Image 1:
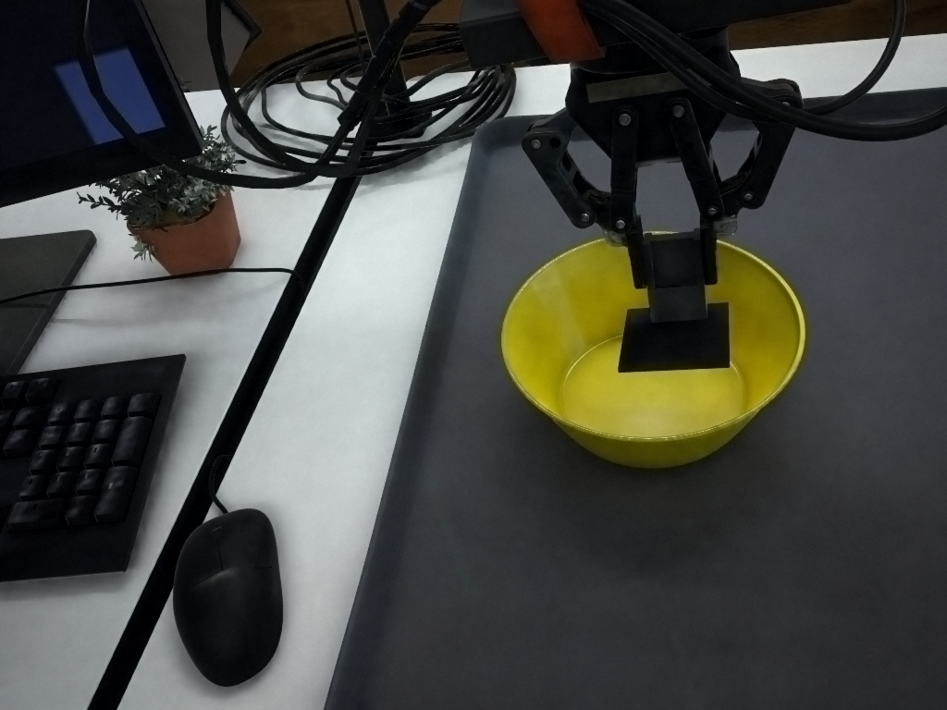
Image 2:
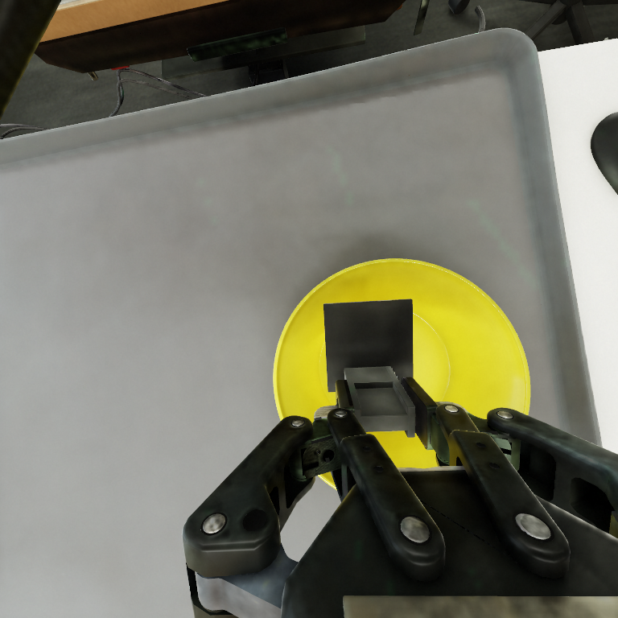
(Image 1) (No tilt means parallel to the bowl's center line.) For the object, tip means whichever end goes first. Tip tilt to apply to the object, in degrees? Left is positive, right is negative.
+4°
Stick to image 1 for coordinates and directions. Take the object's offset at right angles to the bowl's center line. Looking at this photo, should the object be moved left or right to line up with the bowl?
It should be moved left.
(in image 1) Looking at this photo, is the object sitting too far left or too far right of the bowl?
It's sitting too far right.
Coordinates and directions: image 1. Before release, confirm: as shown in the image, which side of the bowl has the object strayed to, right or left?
Right
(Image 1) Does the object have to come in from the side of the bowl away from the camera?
No
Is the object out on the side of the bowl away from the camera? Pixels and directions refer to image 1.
No
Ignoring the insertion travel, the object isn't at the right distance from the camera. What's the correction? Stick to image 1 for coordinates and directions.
Move it farther from the camera.
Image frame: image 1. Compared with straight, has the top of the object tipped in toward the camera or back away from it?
It has tipped 17 degrees back away from the camera.
